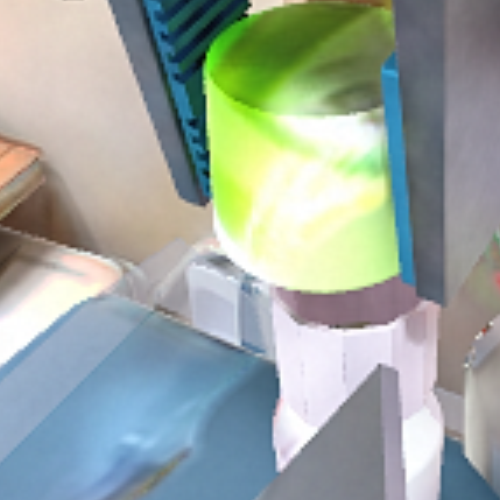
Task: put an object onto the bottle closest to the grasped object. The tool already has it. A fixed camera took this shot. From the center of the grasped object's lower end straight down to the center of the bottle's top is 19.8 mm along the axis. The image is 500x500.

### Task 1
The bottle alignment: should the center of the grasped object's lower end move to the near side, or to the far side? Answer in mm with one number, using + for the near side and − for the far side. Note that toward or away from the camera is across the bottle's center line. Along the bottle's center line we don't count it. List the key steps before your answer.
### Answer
Bottom at [327, 216], bottle at [352, 272]
Gap along the axis ≈ 19.8 mm
Pushed straight on, it lands at [330, 295]
Its miss has a component of 22.2 px to the near side
Scale that way ≈ 3.5 px/mm
Offset = 22.2 / 3.5 = 6.3 mm
=> -6.3
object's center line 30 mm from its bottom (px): [321, 73]
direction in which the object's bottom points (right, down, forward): [0.03, 0.75, 0.66]
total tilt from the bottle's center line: 0°
